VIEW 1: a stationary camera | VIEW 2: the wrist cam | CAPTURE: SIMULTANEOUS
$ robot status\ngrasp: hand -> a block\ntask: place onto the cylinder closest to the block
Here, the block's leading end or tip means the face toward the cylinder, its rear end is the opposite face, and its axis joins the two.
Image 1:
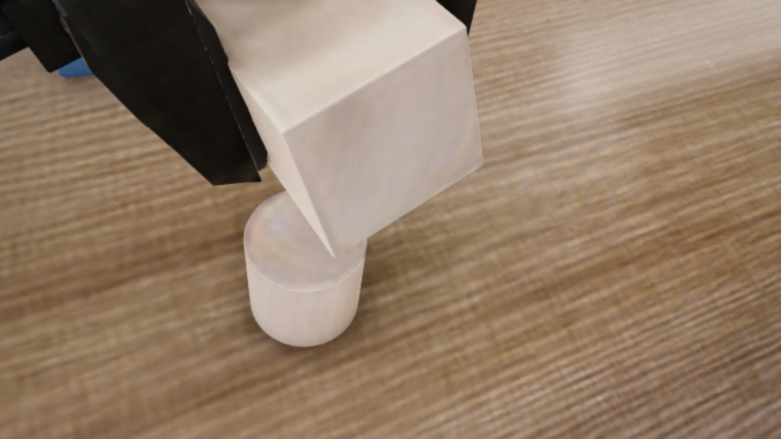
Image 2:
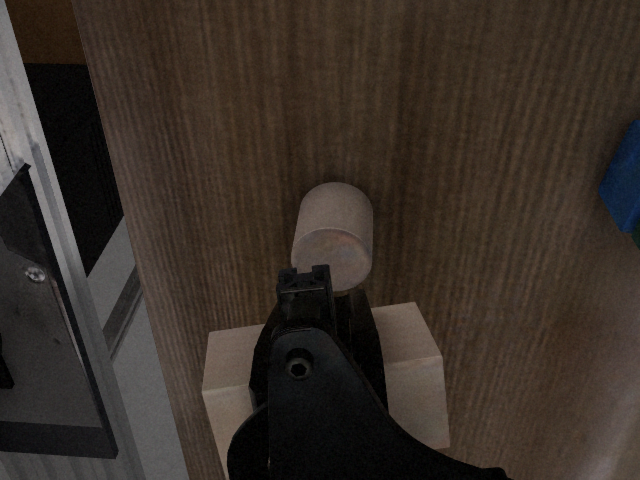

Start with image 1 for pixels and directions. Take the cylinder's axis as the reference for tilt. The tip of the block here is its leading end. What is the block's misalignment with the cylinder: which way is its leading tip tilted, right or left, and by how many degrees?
Right, 16 degrees

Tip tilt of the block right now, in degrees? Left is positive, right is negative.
-16°

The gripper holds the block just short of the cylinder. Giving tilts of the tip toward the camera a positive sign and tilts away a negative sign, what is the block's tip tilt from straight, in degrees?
+3°

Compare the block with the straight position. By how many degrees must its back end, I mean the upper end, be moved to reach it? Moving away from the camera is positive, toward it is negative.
-3°

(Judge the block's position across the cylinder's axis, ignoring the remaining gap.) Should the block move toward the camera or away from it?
toward

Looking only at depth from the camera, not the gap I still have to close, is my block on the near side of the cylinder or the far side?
It's on the far side.

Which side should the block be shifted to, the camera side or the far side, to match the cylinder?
The camera side, 1 mm.

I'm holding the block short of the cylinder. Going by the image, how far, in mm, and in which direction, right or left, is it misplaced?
3 mm, right

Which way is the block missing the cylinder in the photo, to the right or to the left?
It's missing it to the right.

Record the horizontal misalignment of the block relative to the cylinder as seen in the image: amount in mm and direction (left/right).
3 mm right
